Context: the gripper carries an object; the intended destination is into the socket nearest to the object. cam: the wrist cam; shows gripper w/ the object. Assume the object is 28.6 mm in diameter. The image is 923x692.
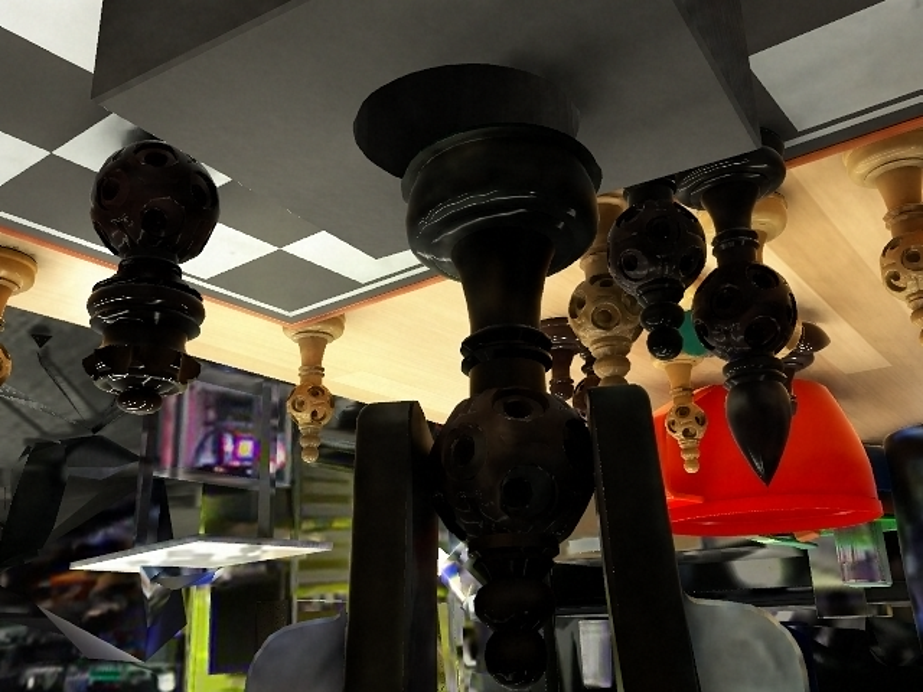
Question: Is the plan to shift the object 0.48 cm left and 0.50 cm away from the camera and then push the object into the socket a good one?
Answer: Not yet. Tilt the object's tail end 5° away from the camera, pivoting on its leading end. Then make that move, and push it straight in.
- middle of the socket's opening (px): (466, 133)
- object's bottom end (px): (500, 183)
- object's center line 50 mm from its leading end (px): (517, 527)
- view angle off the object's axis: 56°
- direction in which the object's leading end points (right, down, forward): [-0.02, -0.92, 0.40]
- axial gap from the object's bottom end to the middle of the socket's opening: 1.16 cm
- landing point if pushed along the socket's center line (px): (497, 114)
